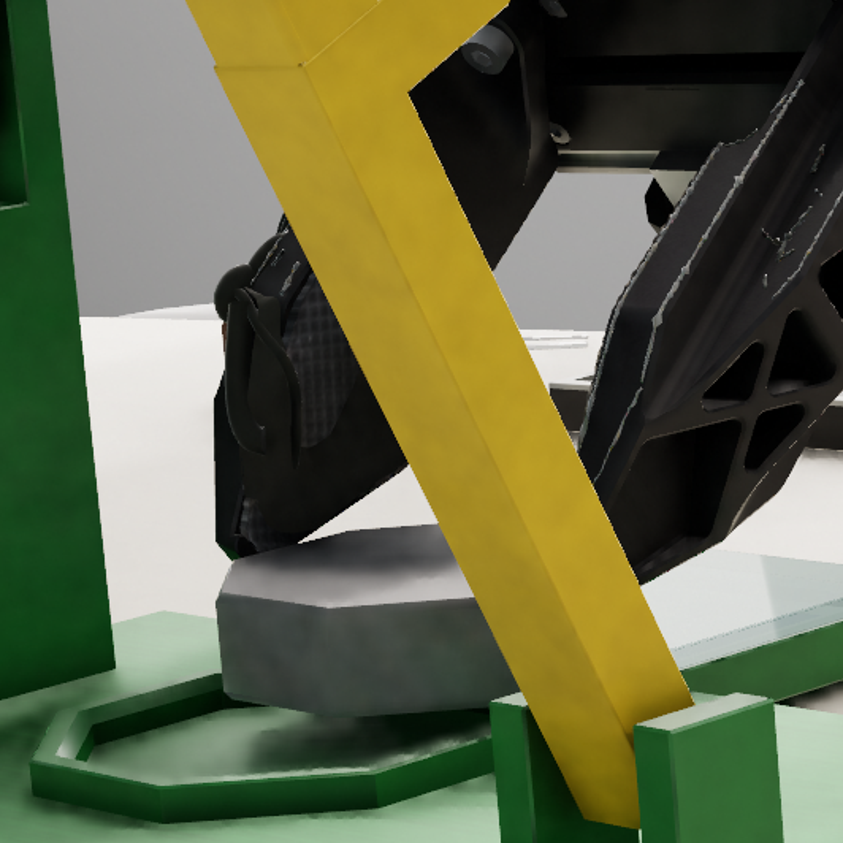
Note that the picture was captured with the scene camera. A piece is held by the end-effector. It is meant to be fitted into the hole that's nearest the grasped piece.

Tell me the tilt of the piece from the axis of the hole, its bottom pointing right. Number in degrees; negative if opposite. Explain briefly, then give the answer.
Bottom at (427, 666)
10 mm back along its center line: (420, 579)
If it were straight, that would be at (420, 578)
The difference has a component of 0.3 px right
At about 9.05 px/mm, that's 0.3 / 9.05 = 0.0 mm
Its top leans asin(0.0 / 10) = 0° that way
So: 0
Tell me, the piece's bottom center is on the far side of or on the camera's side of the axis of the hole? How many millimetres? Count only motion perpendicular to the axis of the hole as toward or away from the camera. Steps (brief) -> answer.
Bottom at (427, 666), hole at (287, 716)
Gap along the axis ≈ 2.5 mm
Pushed straight in, it lands at (429, 688)
Its miss has a component of 14.8 px away from the camera
Scale that way ≈ 2.07 px/mm
Offset = 14.8 / 2.07 = 7.1 mm
So: far side, 7.1 mm
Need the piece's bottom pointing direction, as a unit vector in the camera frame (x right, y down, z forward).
[0.09, 0.98, 0.19]
